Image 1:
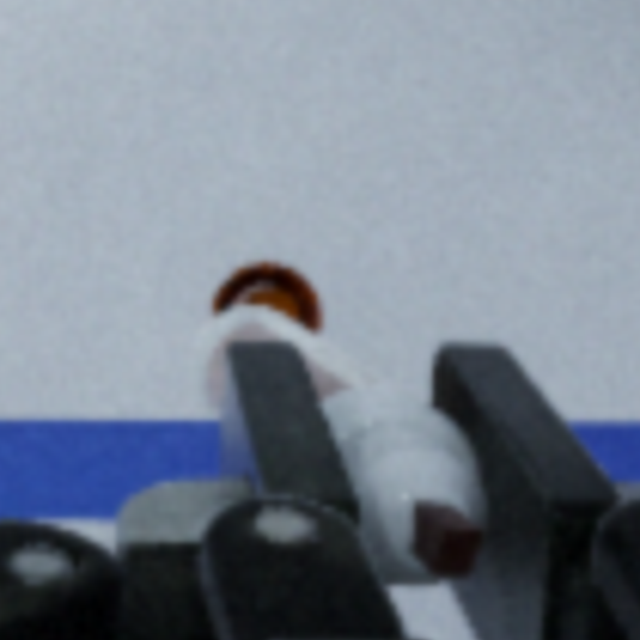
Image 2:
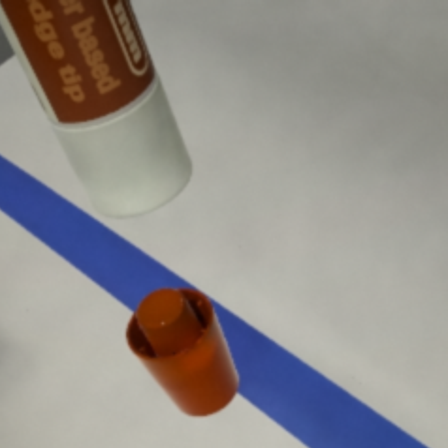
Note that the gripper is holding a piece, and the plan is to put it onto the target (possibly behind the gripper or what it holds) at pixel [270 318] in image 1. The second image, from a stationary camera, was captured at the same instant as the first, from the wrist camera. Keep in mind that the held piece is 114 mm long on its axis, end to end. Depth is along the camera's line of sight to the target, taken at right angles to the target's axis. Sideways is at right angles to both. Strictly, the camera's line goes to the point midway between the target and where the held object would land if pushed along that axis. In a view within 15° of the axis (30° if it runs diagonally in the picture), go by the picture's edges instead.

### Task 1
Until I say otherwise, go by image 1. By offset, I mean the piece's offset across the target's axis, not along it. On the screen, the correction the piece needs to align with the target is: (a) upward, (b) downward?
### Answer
(a) upward
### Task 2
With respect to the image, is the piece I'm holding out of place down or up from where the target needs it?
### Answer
down
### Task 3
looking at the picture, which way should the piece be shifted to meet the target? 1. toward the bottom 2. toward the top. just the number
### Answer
2
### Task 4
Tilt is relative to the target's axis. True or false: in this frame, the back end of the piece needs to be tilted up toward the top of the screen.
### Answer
True
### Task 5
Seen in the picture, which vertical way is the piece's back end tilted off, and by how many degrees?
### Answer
Down, 3.6°
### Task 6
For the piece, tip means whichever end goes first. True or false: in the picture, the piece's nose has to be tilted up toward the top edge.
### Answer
False
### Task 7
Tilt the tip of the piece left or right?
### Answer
Right
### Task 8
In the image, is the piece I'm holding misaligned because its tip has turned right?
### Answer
No
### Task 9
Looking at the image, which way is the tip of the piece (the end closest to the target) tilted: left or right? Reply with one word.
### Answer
left
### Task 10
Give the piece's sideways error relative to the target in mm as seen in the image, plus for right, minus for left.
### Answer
-6 mm
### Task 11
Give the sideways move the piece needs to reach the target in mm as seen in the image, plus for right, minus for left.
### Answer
+6 mm
